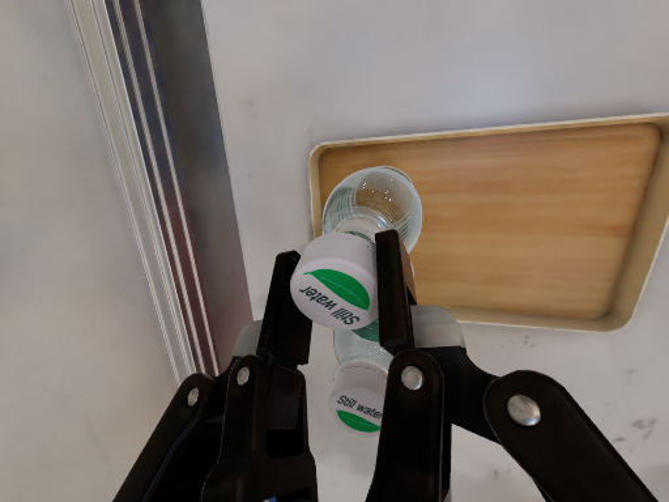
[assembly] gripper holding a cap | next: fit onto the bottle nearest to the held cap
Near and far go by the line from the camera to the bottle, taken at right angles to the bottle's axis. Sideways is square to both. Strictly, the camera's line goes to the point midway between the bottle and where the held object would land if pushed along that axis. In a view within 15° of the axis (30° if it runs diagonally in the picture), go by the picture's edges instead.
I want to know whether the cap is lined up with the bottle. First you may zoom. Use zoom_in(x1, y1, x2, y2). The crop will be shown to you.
zoom_in(270, 200, 410, 340)
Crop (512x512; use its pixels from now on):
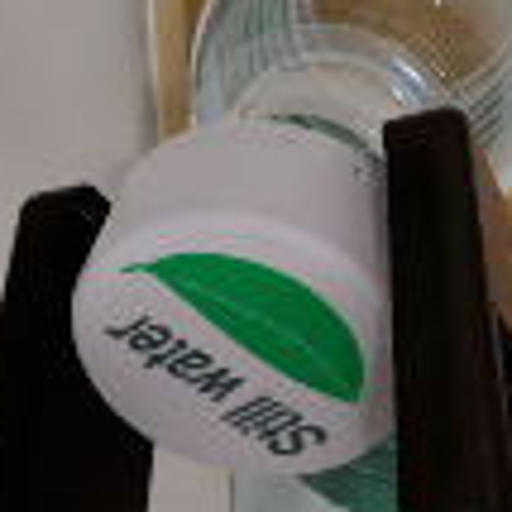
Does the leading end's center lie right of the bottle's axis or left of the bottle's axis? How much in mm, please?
Left, 1 mm
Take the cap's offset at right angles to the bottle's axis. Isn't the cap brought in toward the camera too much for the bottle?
No
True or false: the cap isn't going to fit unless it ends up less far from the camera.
True
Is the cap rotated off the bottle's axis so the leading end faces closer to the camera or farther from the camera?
Closer
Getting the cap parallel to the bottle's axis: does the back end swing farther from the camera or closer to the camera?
Closer
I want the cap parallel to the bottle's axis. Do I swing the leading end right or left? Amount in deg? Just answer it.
Right, 6.8 deg
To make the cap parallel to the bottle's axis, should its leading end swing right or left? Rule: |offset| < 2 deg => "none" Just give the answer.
Right
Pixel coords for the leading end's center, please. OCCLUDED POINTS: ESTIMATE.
[267, 257]
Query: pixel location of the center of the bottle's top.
[296, 214]
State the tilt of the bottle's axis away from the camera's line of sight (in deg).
23.2 deg
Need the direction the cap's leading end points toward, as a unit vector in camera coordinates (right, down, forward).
[0.22, -0.54, 0.81]
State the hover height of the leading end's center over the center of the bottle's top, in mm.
4 mm
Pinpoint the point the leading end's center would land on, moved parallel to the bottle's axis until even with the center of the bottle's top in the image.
[276, 241]
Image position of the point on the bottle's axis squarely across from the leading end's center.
[288, 230]
